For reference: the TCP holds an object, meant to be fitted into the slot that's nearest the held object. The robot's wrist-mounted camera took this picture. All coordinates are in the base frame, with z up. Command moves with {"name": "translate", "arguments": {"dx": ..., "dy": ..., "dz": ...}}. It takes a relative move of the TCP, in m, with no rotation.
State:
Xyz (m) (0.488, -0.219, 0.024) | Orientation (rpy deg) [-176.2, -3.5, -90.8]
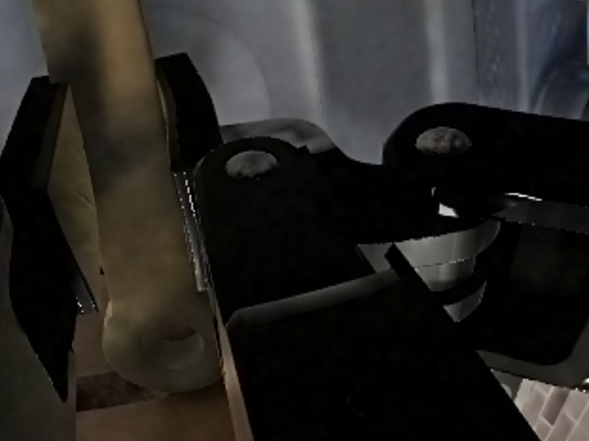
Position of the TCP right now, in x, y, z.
(0.488, -0.219, 0.024)

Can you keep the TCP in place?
{"name": "translate", "arguments": {"dx": 0.000, "dy": 0.000, "dz": 0.000}}
